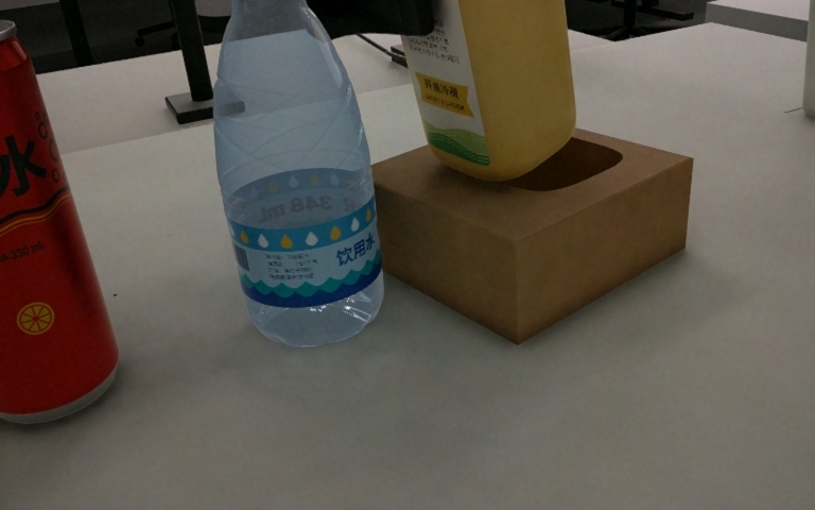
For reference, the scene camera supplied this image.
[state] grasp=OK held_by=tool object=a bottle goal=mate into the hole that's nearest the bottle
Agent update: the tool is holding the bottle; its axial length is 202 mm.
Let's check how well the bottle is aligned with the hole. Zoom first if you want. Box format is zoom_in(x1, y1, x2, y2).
zoom_in(200, 0, 640, 440)
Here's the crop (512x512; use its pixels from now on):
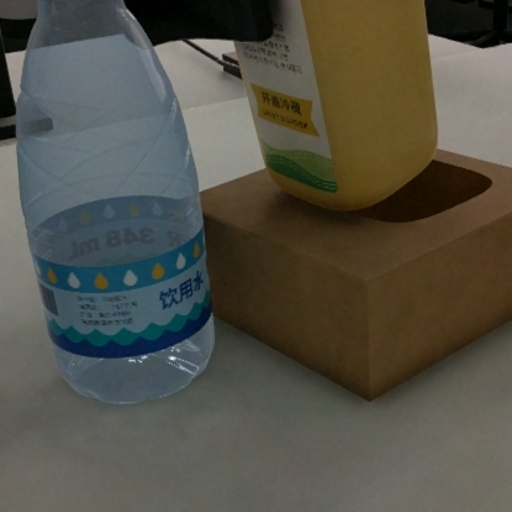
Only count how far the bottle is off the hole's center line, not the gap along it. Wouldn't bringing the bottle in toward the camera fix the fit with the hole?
No
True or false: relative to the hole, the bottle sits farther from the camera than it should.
False
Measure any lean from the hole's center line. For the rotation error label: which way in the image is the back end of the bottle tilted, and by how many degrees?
Left, 7°
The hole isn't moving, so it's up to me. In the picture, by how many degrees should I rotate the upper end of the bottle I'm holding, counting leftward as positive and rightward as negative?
-7°
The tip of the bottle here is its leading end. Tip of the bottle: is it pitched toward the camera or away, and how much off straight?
Away, 12°
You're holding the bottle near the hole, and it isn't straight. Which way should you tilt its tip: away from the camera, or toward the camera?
toward
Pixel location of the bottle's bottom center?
(353, 167)
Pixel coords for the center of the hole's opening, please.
(396, 185)
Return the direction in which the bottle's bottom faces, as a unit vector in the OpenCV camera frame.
[0.23, 0.76, 0.61]
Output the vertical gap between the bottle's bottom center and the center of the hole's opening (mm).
9.4 mm
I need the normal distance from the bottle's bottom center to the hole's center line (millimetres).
18.1 mm
